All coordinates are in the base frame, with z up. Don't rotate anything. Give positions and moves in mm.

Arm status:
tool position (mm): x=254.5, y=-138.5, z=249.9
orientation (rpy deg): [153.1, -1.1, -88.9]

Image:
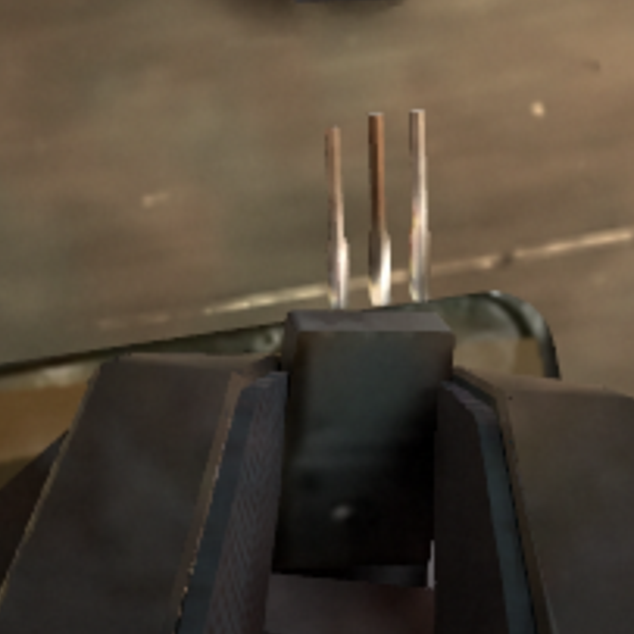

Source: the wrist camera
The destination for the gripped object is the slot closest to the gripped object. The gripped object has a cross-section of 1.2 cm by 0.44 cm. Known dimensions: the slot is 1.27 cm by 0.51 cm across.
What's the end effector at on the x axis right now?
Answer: 254.5
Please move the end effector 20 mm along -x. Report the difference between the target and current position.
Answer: x=-20.0, y=0.0, z=0.0
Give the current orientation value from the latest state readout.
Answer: [153.1, -1.1, -88.9]
